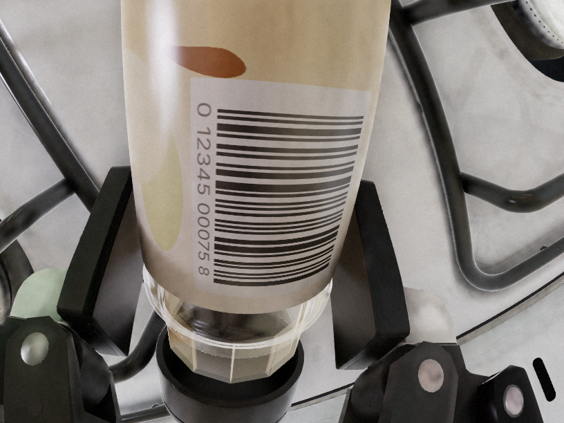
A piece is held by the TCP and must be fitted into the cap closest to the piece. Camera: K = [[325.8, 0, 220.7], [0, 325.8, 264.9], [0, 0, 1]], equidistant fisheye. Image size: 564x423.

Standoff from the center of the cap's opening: 6 mm
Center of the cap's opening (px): [231, 346]
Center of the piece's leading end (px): [233, 325]
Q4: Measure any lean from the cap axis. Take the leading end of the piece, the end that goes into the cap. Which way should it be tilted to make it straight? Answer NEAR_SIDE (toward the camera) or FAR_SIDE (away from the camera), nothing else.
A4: NEAR_SIDE
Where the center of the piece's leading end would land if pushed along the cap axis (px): [232, 341]
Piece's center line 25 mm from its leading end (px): [239, 255]
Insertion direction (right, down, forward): [-0.04, 0.86, 0.50]
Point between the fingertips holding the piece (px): [243, 192]
